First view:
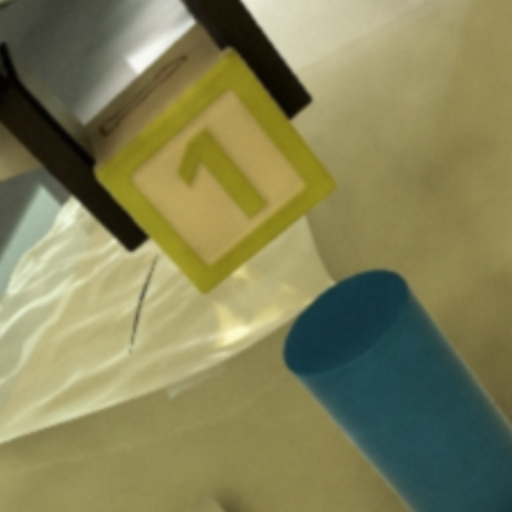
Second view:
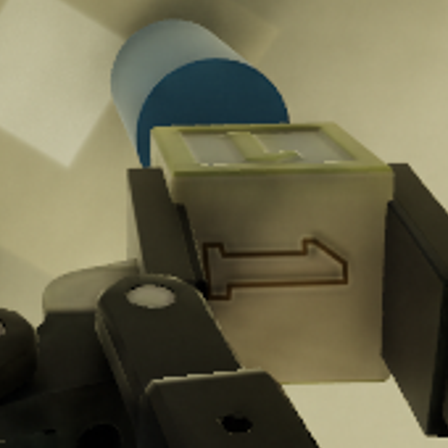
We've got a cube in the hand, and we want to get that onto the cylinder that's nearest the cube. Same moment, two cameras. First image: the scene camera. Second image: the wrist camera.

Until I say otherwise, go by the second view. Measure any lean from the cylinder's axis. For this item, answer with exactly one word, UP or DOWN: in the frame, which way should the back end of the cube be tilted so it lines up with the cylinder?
DOWN

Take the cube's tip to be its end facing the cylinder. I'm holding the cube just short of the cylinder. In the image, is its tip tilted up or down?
Down

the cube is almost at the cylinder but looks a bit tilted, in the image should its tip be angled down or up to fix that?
its tip should be angled up.

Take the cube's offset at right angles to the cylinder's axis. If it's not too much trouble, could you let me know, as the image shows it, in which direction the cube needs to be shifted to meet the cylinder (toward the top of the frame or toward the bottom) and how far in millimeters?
Toward the top of the frame, 6 mm
